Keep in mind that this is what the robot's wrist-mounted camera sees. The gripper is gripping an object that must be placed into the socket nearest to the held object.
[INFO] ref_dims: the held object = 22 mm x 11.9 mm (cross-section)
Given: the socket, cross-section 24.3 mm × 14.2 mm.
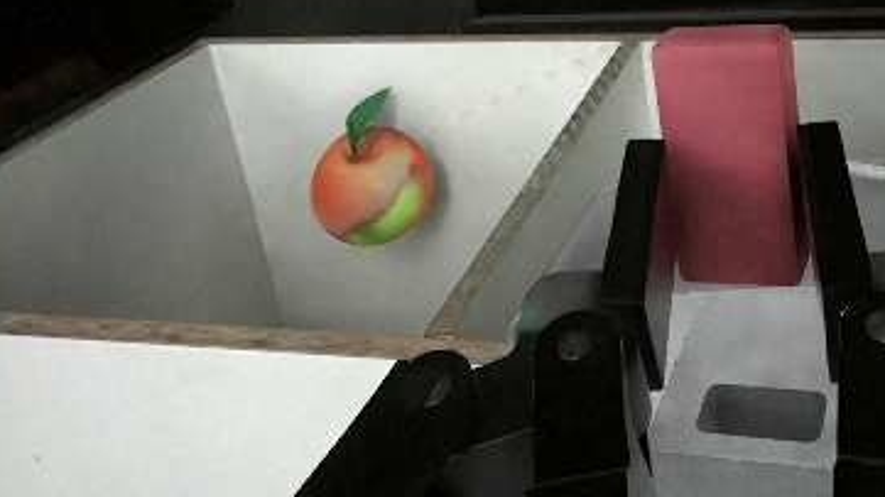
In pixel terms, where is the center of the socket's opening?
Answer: (762, 411)

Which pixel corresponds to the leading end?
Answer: (746, 271)

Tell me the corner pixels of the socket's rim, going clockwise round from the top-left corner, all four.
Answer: (709, 382), (829, 392), (819, 443), (693, 431)

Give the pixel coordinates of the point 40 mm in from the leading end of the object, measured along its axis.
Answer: (722, 55)

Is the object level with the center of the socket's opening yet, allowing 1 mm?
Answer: no

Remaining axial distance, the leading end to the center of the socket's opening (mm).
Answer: 36.5 mm

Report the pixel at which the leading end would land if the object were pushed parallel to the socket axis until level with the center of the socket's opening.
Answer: (763, 436)

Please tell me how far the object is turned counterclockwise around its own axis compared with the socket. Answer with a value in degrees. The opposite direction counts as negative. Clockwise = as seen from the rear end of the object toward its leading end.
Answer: -1

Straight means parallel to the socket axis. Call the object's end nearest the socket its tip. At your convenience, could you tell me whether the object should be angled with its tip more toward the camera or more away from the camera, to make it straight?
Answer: Away

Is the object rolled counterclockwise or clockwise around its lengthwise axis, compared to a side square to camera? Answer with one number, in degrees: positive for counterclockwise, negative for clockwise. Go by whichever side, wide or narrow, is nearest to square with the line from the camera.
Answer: -16

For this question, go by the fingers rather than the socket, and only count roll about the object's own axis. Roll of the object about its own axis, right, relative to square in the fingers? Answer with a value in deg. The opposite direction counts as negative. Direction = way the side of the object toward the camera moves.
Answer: -12

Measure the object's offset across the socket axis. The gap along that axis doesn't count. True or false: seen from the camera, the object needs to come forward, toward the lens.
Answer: False

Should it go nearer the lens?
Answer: No
